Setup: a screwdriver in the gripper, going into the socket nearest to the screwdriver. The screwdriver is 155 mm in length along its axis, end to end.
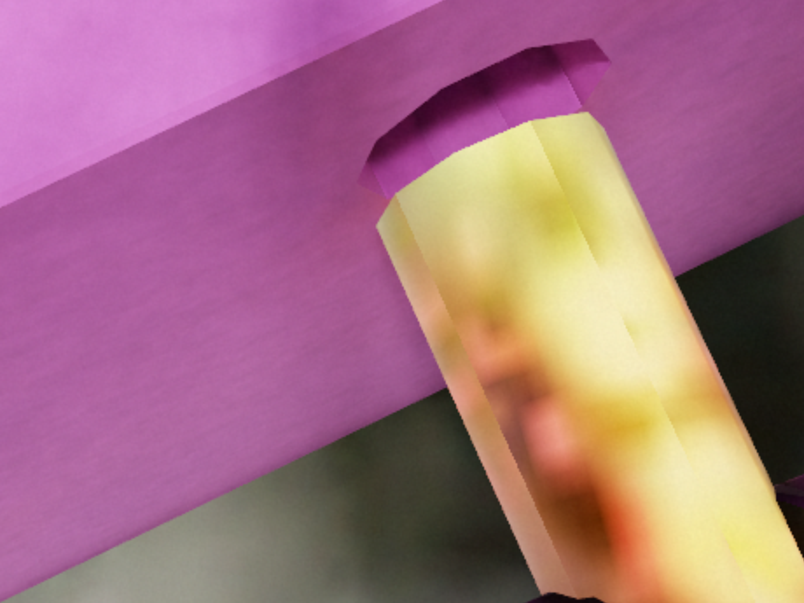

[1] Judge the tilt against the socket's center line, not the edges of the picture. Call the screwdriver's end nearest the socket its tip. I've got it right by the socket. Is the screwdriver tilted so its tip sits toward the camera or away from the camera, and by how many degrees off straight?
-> Tip toward the camera, 2°

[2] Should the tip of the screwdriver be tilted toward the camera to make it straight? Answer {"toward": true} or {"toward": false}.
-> {"toward": false}

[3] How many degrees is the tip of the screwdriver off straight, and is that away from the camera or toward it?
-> 2°, toward the camera

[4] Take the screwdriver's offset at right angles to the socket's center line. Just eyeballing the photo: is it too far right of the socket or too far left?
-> It's too far left.

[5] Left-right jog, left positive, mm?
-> -1.4 mm

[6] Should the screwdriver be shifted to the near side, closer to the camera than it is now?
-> Yes

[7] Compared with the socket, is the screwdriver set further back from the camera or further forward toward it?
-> Further back

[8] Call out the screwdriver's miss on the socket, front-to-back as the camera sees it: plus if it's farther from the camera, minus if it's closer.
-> +4.4 mm

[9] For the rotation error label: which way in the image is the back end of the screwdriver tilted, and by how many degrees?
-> Left, 3°

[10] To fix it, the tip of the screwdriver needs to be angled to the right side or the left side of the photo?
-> It needs to be angled to the left side.
